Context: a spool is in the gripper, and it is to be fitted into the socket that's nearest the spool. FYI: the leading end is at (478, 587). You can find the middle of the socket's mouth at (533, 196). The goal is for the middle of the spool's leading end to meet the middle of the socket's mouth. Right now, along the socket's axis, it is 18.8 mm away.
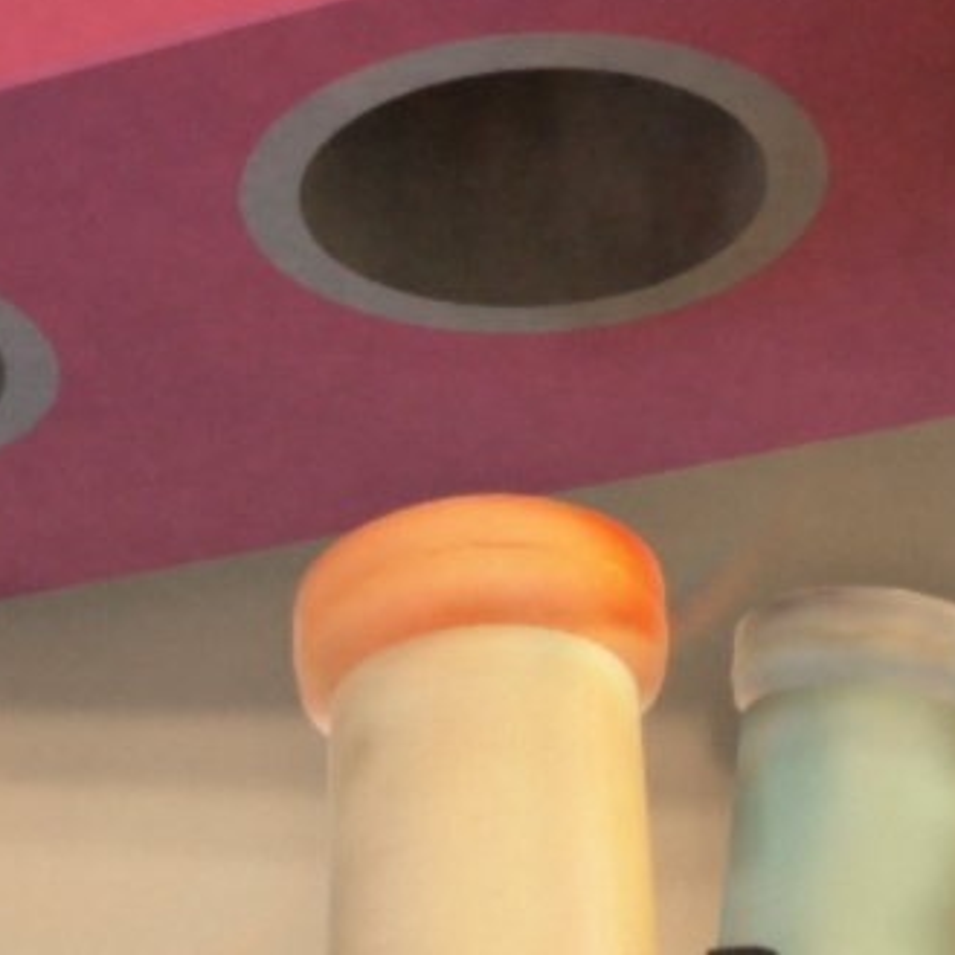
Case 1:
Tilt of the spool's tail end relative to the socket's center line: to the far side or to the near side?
near side
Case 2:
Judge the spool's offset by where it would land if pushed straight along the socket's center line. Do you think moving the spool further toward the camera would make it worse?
No
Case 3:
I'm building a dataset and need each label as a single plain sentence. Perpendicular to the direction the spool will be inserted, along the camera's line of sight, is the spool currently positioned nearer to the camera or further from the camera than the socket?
It is positioned further from the camera.
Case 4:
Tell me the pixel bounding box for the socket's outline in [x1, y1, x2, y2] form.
[298, 67, 767, 307]
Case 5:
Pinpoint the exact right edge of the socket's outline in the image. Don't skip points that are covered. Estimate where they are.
(770, 188)
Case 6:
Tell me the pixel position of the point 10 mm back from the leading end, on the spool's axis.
(484, 767)
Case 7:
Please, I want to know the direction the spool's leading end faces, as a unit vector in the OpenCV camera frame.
[-0.03, -0.72, 0.69]
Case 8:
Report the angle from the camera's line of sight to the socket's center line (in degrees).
59.3
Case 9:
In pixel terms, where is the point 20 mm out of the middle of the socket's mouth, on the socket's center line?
(549, 558)
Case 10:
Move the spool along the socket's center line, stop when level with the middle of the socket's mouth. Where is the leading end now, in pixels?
(469, 257)
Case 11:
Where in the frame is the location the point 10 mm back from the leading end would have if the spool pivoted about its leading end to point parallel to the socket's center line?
(483, 784)
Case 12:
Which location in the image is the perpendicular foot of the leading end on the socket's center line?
(547, 535)
